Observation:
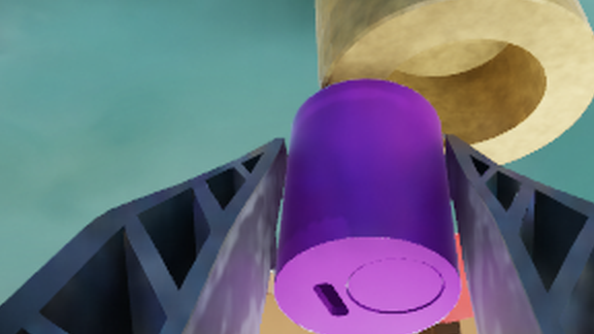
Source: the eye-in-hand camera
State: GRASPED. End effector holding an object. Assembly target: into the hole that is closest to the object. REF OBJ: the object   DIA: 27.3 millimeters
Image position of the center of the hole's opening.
[462, 97]
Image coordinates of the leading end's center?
[366, 132]
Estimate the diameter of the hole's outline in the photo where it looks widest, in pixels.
171 px
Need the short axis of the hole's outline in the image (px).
104 px
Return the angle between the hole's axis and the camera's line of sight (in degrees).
53.7 deg
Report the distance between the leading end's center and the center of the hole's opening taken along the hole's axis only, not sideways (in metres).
0.0028 m
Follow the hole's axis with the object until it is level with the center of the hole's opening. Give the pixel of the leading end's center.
[364, 119]
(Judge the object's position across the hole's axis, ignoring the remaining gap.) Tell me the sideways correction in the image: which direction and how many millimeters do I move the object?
Right, 18.4 mm
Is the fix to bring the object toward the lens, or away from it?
Toward the lens, 1.6 mm.
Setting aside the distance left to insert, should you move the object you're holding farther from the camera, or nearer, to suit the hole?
Nearer
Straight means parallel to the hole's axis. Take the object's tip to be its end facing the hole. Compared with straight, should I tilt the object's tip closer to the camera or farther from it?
Closer to the camera.
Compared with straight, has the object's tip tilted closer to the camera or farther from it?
Farther from the camera.
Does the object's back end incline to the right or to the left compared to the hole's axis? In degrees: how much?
left, 3.7 deg
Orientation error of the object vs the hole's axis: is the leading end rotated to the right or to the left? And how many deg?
right, 3.7 deg
